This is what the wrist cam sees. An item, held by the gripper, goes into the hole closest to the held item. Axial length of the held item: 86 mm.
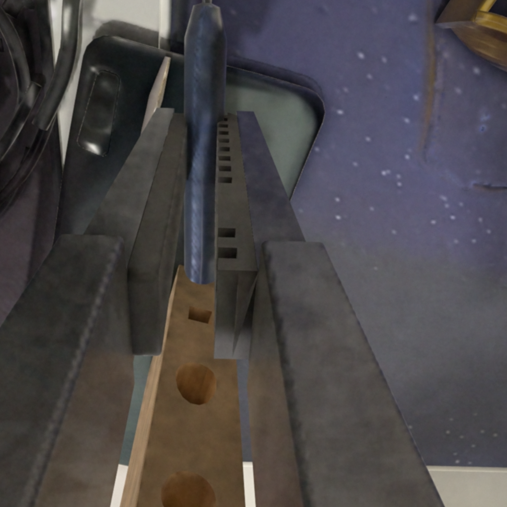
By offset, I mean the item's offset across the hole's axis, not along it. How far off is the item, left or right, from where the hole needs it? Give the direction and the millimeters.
6.1 mm left
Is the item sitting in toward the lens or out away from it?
out
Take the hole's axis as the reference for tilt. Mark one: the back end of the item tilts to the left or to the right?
left
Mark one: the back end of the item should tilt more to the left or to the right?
right
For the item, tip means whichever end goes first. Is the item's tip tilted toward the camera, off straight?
No.
